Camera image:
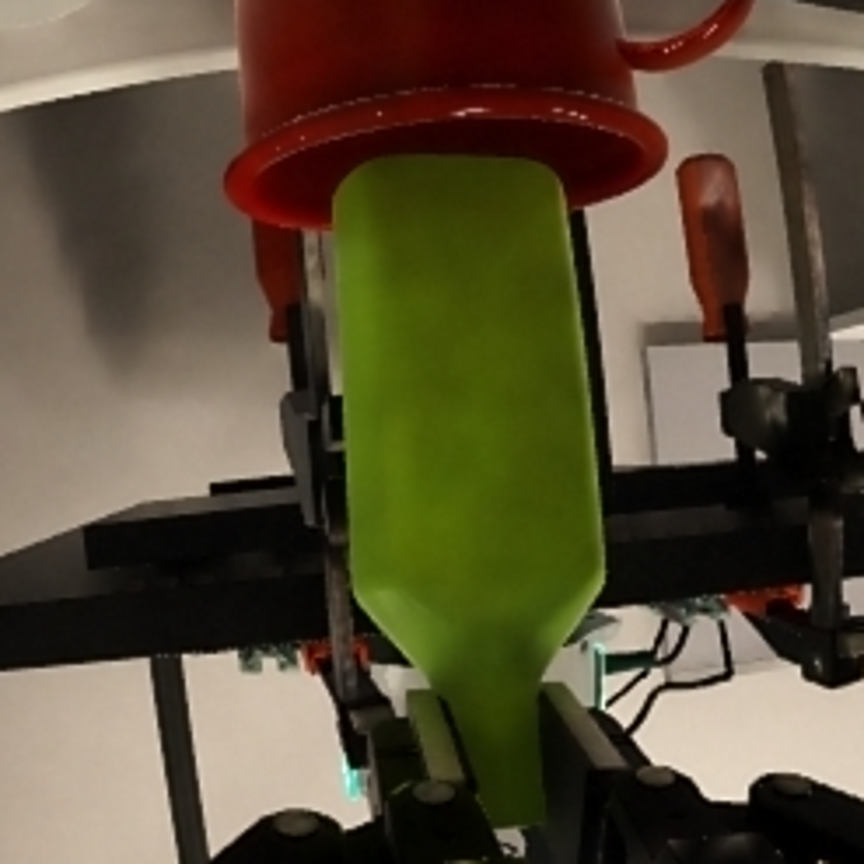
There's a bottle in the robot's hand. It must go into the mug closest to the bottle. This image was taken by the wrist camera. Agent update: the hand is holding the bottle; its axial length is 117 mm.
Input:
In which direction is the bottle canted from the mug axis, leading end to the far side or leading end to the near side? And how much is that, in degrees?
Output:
far side, 15.9°
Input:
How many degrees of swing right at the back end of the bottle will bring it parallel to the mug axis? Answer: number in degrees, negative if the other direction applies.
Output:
+0.8
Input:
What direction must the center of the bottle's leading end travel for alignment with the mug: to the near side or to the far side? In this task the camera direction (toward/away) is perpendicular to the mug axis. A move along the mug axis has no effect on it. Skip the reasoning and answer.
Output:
far side
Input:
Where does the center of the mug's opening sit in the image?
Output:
[447, 183]
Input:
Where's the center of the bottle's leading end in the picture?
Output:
[447, 194]
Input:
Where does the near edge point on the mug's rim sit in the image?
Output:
[439, 119]
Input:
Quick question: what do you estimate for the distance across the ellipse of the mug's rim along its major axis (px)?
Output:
398 px
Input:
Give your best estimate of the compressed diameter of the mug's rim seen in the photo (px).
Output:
108 px
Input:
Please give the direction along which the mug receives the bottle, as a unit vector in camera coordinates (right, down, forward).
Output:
[-0.10, -0.99, -0.13]
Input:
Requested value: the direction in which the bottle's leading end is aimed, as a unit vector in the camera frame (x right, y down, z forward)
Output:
[-0.04, -0.99, 0.14]
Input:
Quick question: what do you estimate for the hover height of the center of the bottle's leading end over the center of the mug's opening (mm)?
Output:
5.3 mm
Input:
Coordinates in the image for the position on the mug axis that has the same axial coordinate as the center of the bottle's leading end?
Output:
[450, 207]
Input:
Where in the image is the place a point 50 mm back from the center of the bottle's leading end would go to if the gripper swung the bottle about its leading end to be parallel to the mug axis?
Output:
[474, 448]
